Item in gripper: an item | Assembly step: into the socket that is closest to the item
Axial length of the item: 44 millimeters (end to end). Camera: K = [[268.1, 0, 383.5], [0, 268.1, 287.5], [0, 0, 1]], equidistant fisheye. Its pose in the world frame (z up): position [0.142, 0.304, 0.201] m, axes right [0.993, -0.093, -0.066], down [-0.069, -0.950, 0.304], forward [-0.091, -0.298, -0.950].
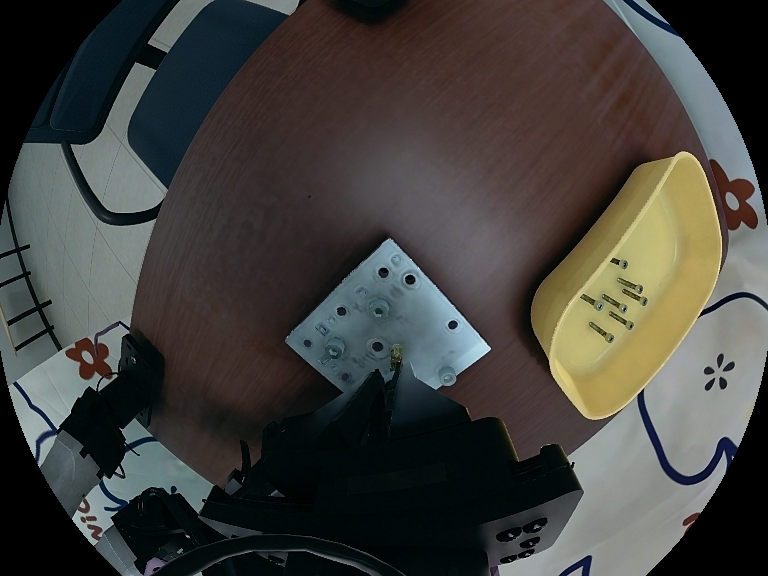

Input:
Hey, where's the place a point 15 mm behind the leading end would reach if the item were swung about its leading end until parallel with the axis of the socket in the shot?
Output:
(396, 360)
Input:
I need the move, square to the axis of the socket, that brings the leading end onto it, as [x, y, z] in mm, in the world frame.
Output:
[-14.3, -3.7, 0.0]
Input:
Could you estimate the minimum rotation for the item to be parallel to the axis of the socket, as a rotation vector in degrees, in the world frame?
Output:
[0, -1, 0]
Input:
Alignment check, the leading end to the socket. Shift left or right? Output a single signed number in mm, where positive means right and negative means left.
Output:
-13.3
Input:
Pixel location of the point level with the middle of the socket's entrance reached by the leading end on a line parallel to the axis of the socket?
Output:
(397, 341)
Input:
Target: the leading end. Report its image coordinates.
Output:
(396, 348)
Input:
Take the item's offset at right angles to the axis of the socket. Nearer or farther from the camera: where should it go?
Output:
farther
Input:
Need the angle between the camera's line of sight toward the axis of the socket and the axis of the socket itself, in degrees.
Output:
31
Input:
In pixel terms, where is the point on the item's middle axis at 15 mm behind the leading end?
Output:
(396, 360)
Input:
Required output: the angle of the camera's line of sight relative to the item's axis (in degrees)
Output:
30
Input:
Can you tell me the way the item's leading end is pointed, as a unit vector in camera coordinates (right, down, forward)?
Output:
[0.05, -0.30, 0.95]
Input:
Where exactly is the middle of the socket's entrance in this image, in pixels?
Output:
(377, 346)
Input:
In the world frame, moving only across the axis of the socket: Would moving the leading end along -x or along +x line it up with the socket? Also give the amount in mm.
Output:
14.3 mm -x
